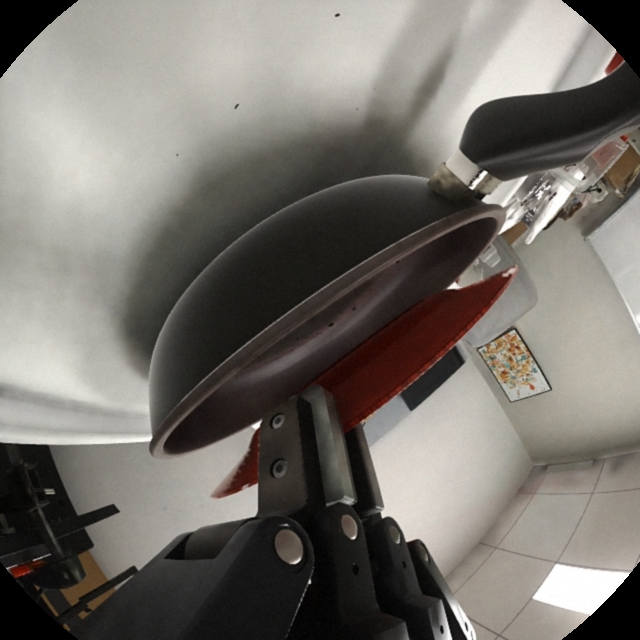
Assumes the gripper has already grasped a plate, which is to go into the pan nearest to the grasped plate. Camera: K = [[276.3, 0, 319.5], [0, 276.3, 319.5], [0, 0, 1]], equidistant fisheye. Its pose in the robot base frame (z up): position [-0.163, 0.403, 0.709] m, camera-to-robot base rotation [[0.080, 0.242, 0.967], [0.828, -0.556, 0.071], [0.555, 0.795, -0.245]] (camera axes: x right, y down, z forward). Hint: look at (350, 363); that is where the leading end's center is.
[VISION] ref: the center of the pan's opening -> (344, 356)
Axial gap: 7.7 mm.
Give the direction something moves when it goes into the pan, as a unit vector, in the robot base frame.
[0.00, 0.00, -1.00]

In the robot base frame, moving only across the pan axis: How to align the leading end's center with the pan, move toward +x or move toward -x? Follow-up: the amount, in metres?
Hard to tell from this view: somewhere between 0.009 m -x and 0.021 m +x. I'd look again from closer, or from another side.

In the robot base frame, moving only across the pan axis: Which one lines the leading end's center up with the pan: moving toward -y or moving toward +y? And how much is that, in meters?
+y, 0.001 m

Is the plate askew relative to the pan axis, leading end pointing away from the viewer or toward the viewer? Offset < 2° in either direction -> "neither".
neither

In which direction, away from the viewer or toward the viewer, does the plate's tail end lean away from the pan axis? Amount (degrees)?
toward, 1°

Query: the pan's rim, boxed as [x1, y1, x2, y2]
[162, 217, 499, 456]

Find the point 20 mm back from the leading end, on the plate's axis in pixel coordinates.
(366, 385)

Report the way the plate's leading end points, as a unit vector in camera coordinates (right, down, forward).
[-0.58, -0.77, 0.25]

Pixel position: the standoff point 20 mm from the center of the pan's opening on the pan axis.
(359, 377)

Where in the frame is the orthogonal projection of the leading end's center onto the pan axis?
(350, 364)

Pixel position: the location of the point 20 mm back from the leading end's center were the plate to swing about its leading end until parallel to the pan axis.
(365, 385)

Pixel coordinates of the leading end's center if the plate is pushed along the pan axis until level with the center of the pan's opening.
(344, 355)

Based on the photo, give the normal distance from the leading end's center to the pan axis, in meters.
0.015 m
